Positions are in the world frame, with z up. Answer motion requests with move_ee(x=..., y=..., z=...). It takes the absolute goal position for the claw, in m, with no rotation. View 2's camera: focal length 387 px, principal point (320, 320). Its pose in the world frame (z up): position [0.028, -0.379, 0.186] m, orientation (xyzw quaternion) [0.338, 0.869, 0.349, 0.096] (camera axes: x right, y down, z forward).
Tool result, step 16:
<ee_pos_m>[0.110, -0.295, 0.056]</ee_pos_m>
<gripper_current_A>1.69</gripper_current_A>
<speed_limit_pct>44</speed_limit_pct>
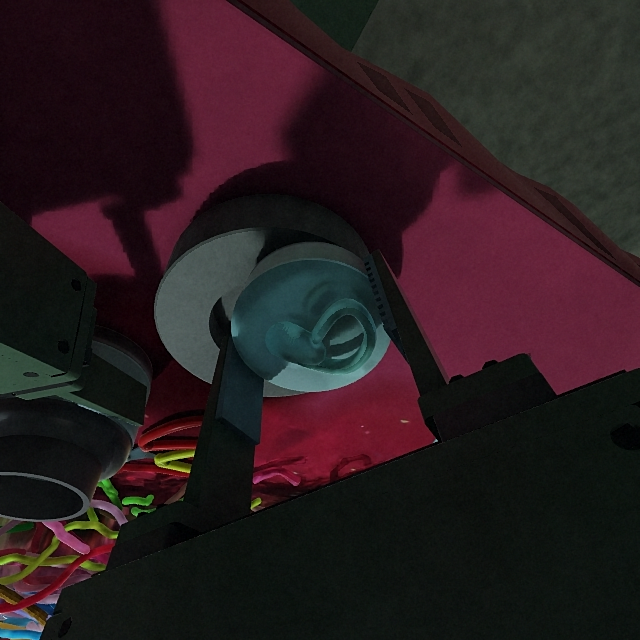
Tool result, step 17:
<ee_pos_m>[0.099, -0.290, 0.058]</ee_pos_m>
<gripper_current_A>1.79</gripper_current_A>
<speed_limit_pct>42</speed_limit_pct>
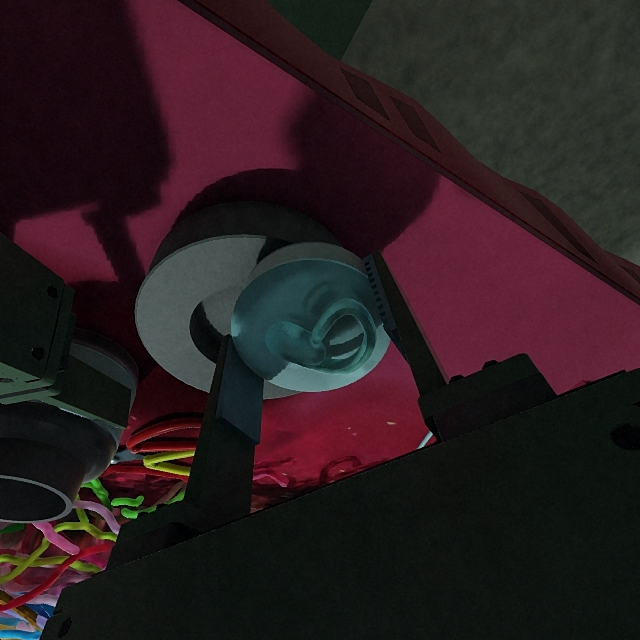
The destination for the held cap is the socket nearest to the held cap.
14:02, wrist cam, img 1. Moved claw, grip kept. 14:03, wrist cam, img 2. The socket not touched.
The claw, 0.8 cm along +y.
move_ee(x=0.099, y=-0.282, z=0.058)
